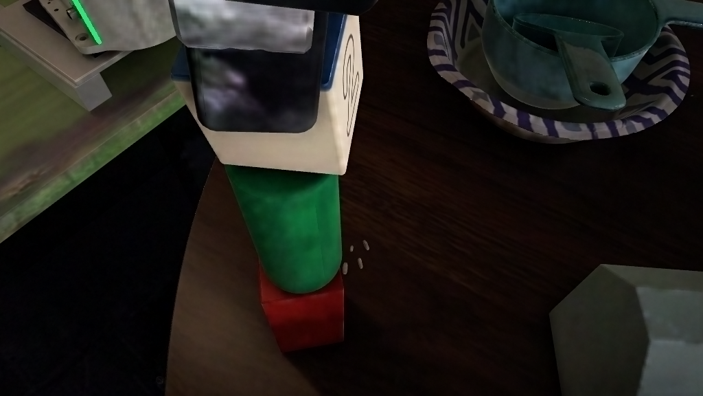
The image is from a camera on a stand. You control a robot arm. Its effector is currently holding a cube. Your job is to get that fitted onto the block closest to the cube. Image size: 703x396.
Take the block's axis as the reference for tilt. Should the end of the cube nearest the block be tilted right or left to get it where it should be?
left

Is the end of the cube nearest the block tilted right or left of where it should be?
right

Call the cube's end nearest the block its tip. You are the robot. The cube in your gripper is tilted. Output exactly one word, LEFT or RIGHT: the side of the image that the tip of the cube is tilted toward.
RIGHT

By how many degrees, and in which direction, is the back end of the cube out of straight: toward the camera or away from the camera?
5°, toward the camera

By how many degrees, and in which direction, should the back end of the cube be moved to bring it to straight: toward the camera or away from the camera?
5°, away from the camera

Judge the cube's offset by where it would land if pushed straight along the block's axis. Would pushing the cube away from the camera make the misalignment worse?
Yes

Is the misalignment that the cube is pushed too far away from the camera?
Yes

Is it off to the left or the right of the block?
right
